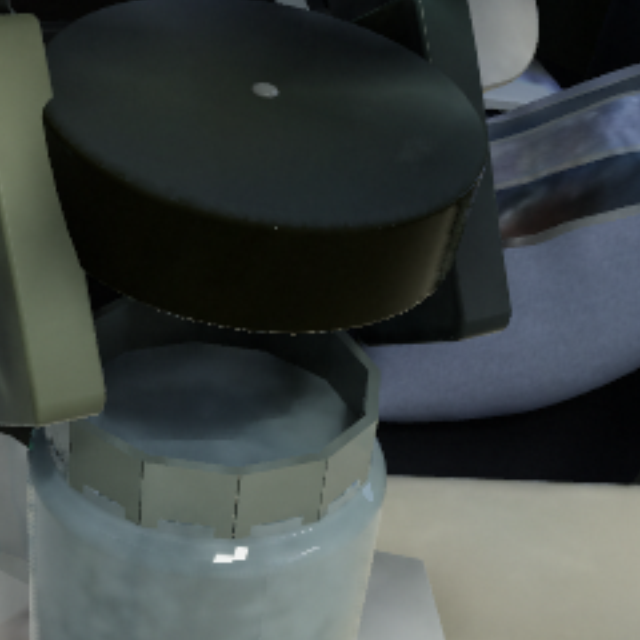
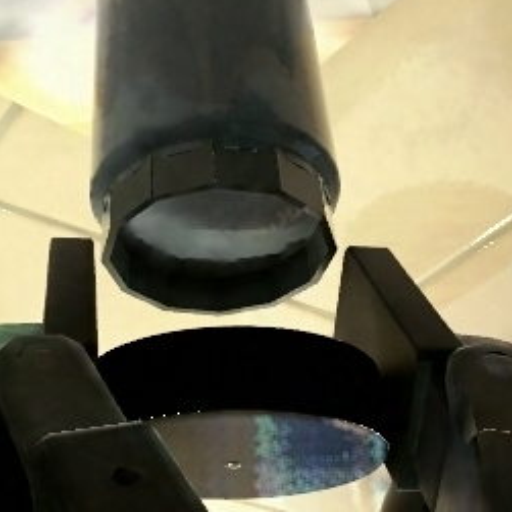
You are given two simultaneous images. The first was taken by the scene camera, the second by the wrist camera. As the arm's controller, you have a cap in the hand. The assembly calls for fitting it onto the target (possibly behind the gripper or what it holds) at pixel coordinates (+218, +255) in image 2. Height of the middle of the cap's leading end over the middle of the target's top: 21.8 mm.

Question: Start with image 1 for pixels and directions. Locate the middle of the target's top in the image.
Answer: [216, 370]
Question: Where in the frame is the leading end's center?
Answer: [244, 201]
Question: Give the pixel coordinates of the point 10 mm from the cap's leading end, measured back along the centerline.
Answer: [260, 113]
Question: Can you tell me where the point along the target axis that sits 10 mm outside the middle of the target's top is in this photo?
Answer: [222, 293]
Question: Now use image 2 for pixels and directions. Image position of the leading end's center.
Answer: [228, 381]
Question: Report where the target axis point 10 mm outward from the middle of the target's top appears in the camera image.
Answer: [222, 307]
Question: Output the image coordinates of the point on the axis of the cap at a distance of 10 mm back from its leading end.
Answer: [232, 448]
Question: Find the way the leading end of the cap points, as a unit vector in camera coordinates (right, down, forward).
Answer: [0.02, -0.84, 0.54]
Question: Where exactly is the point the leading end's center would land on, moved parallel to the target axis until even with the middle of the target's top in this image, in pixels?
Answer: [219, 261]
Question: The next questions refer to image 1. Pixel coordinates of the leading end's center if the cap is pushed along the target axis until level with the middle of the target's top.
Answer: [227, 378]
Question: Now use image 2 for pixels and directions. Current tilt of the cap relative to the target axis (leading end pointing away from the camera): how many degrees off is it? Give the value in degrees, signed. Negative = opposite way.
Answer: -8
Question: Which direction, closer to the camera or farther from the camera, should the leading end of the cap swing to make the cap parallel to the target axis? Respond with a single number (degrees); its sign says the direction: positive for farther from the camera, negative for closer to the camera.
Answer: 8
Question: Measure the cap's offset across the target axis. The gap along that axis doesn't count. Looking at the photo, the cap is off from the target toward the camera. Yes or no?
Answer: No
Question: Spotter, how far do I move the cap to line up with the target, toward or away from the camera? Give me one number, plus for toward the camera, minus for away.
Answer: +2 mm
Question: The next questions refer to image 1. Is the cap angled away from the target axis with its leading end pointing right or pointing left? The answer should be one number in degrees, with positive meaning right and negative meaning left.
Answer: -5
